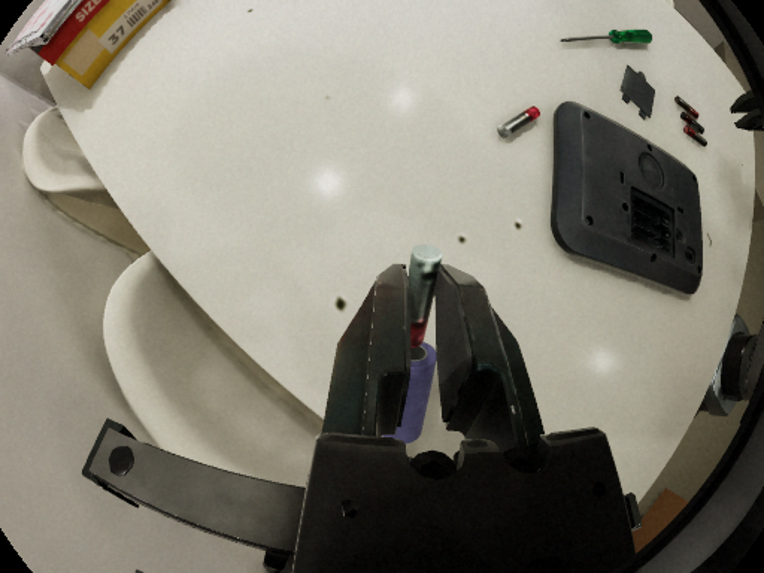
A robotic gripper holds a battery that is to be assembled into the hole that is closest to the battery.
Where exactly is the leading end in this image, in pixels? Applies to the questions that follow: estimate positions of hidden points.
x=411, y=340
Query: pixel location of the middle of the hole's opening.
x=411, y=352
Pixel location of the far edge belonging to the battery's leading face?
x=412, y=332
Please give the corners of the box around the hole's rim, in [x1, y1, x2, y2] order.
[397, 344, 425, 360]
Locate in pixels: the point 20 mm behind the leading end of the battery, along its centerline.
x=417, y=306
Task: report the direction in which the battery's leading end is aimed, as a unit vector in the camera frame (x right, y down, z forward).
[-0.06, 0.77, 0.64]
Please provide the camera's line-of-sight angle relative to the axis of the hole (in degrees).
56°
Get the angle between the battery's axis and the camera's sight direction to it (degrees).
41°
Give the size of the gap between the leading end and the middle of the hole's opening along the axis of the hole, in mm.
5.6 mm
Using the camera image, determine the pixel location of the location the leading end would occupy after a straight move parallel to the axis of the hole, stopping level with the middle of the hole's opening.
x=409, y=351
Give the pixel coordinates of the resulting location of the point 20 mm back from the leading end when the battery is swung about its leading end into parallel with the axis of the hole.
x=416, y=297
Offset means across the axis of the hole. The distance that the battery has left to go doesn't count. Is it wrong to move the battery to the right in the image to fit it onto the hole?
No
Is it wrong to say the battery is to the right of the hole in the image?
Yes
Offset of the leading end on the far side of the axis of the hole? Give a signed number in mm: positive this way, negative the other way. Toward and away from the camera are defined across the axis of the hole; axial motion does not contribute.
-0.2
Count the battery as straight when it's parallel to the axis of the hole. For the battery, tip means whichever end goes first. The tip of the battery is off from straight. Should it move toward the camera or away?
toward
